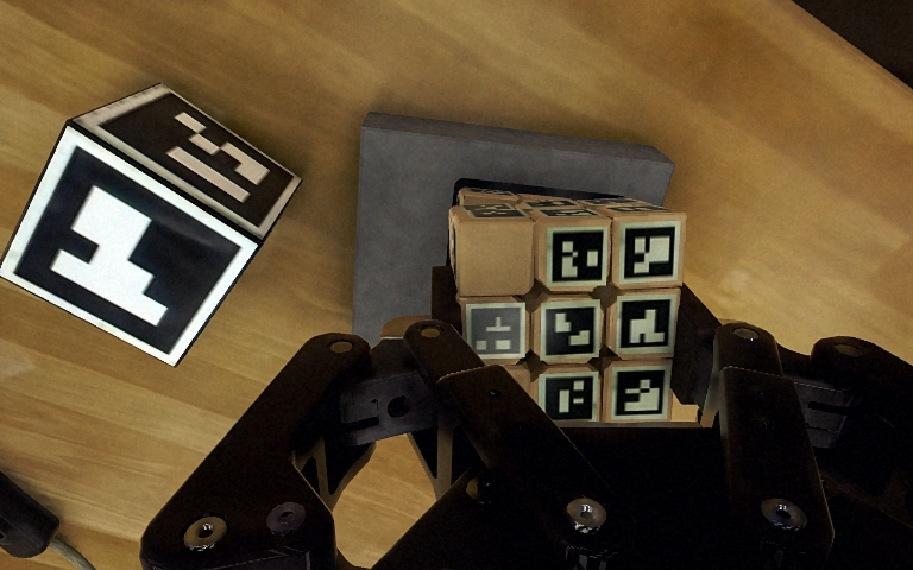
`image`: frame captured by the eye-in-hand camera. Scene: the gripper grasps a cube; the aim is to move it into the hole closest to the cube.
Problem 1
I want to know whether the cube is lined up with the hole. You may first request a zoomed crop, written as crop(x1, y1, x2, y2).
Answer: crop(370, 50, 730, 410)
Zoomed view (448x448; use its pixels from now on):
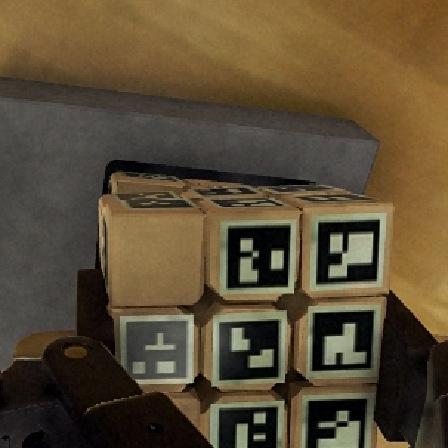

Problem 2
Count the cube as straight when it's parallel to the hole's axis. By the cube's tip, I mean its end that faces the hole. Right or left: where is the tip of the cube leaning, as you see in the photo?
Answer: left

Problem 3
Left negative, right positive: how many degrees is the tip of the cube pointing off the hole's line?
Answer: -4°
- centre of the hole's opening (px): (197, 269)
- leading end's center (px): (202, 282)

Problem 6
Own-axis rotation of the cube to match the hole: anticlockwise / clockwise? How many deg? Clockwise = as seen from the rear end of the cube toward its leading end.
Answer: clockwise, 1 degree
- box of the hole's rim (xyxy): [82, 158, 327, 364]
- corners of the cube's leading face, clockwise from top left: (110, 169), (321, 191), (286, 387), (90, 369)
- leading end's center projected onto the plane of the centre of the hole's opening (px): (197, 266)
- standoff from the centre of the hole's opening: 9.9 mm
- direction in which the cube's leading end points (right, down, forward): [-0.02, -0.25, 0.97]
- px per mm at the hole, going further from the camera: 3.0
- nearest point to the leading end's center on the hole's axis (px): (202, 285)
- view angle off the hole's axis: 28 degrees
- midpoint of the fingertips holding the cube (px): (221, 302)

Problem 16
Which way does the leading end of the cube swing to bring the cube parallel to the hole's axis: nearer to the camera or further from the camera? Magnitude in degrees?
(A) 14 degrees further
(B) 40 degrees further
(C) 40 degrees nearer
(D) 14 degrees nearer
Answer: D

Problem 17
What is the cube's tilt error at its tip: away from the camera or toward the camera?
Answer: The tip is off by 14° away from the camera.
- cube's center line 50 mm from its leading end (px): (238, 339)
